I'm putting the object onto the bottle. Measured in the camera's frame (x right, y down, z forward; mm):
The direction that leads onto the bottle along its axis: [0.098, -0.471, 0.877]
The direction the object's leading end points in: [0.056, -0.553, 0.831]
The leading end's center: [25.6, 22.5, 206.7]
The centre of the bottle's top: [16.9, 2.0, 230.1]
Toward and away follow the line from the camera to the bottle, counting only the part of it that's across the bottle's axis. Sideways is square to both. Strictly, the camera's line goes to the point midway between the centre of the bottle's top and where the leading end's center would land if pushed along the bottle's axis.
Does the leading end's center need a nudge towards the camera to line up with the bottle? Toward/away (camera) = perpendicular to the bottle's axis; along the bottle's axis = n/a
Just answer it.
Yes
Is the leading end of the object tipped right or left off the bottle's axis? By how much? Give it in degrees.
Left, 2.2 deg
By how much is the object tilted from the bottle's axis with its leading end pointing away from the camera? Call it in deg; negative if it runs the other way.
-5.5
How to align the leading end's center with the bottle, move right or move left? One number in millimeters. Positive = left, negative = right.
11.5
